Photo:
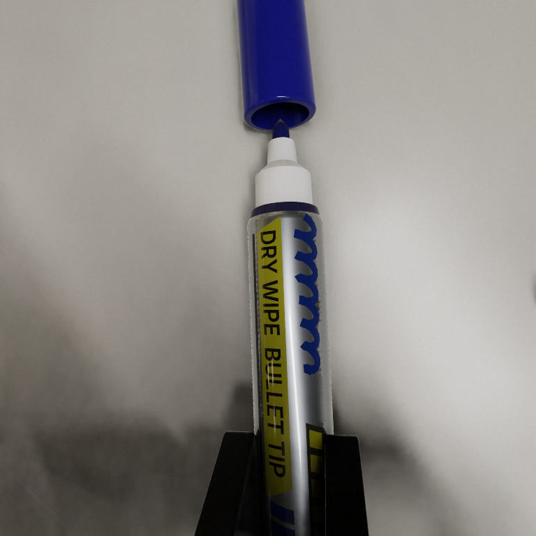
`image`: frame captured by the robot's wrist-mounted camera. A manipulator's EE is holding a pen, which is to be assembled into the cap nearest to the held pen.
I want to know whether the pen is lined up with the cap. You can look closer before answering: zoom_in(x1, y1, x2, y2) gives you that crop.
zoom_in(180, 50, 350, 220)
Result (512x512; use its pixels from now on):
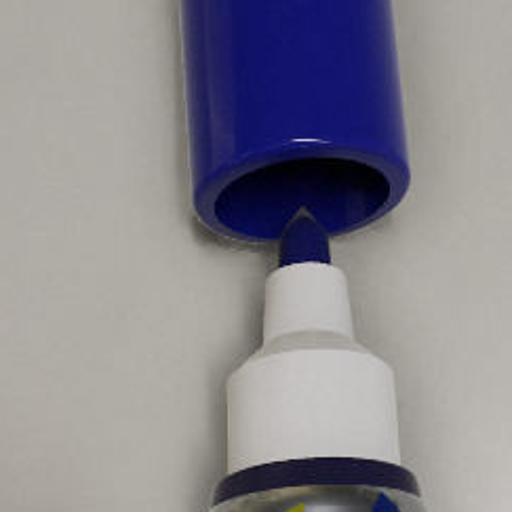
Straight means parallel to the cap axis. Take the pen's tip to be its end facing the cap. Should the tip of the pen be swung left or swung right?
It should be swung left.
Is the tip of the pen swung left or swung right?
It's swung right.
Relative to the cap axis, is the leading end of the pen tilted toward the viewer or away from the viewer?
Away
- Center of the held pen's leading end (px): [302, 205]
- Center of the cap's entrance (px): [301, 201]
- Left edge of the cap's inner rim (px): [214, 212]
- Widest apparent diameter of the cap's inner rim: 176 px
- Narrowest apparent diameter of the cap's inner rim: 78 px
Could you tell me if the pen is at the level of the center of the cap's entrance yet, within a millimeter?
Yes
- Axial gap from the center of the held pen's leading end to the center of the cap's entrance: 0.2 mm
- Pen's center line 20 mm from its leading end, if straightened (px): [322, 434]
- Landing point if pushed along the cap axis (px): [302, 202]
